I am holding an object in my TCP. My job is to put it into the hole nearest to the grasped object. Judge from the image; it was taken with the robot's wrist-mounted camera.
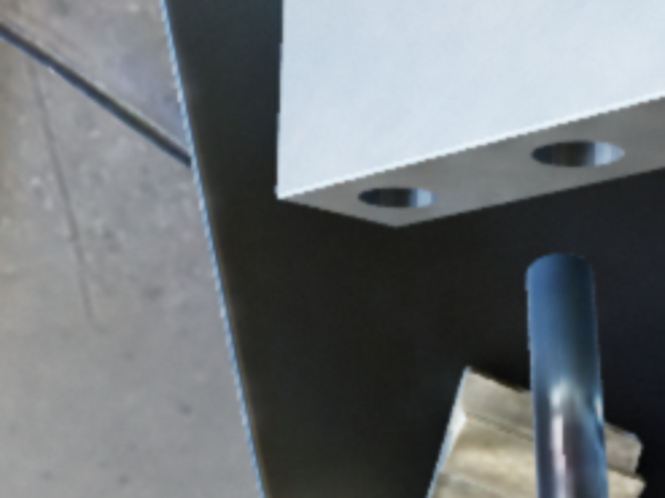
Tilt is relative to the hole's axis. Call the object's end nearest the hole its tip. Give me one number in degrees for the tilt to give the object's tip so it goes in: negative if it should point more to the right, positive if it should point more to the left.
-3.5°
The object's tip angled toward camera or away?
away
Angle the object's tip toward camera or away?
toward
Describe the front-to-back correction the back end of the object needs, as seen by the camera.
Leaning away from the camera
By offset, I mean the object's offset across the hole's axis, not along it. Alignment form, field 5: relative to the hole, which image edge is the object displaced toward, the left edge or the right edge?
Left edge
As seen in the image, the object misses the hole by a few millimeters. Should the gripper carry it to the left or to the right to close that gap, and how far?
To the right, 2.1 mm
